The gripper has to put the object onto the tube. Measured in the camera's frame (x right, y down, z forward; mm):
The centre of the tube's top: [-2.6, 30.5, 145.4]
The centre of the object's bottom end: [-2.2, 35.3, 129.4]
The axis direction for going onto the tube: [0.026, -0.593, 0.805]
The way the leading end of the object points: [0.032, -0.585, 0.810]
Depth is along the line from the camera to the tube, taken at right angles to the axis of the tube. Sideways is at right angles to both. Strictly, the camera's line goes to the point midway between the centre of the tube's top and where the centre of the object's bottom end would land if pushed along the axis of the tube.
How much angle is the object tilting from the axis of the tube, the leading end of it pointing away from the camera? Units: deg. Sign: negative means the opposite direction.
1
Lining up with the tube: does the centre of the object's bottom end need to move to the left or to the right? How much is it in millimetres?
Left, 1 mm
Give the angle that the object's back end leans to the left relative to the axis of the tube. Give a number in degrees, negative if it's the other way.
0
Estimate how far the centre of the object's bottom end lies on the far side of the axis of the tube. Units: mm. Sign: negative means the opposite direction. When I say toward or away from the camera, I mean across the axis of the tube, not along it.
-6
